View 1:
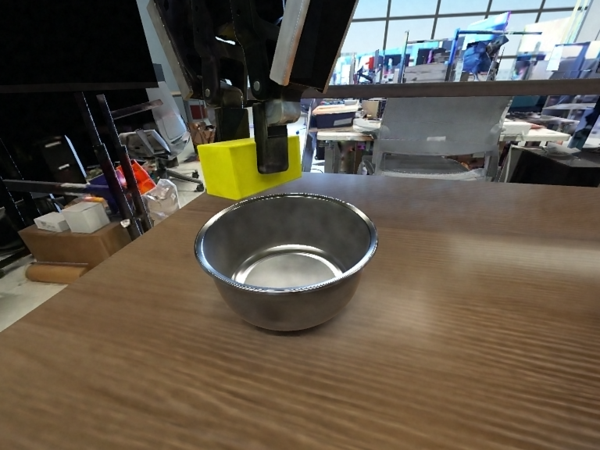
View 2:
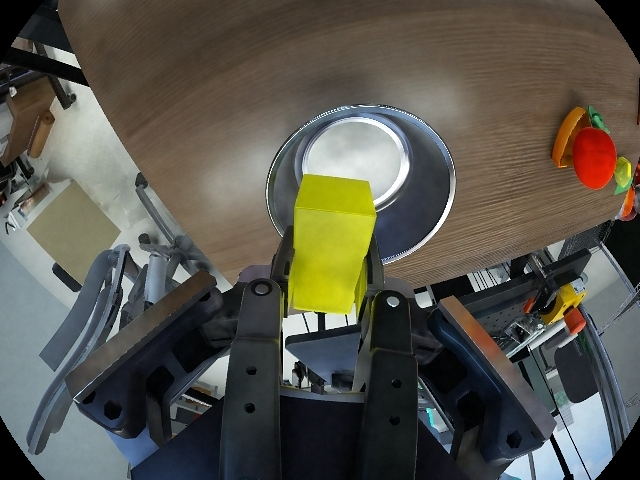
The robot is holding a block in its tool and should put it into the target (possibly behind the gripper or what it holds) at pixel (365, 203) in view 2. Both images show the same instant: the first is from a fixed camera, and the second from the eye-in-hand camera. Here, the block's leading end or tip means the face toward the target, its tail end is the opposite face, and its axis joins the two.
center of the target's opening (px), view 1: x=286, y=227
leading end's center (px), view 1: x=258, y=185
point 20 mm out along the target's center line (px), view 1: x=284, y=200
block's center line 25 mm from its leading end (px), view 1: x=253, y=146
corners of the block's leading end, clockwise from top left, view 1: x=206, y=194, x=272, y=174, x=302, y=178, x=237, y=200
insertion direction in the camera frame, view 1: [0.02, 0.87, 0.50]
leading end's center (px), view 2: x=330, y=230
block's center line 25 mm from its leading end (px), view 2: x=327, y=264
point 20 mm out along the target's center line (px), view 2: x=371, y=225
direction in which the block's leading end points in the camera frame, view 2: [0.07, -0.61, 0.79]
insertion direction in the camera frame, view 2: [-0.02, -0.68, 0.73]
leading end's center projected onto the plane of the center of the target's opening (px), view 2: x=327, y=201
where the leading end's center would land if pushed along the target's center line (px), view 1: x=262, y=218
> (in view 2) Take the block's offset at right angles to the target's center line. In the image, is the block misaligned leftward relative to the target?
Yes
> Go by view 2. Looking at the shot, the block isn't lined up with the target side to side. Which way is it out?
Left
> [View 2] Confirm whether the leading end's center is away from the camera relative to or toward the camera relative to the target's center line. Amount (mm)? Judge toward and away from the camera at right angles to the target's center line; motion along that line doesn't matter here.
toward, 6 mm
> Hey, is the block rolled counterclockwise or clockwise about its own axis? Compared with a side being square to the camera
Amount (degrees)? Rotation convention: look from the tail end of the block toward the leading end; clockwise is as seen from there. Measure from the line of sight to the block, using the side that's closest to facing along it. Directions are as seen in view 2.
clockwise, 3°
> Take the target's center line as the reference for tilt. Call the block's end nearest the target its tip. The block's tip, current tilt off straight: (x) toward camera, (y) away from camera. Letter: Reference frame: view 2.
y
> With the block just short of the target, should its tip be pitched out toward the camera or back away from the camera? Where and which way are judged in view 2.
Out toward the camera
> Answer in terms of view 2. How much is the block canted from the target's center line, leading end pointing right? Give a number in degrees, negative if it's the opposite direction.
4
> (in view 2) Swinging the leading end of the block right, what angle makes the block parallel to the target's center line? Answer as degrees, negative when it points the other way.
-4
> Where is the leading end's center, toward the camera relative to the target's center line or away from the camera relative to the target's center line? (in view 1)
away
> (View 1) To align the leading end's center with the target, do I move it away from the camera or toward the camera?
toward
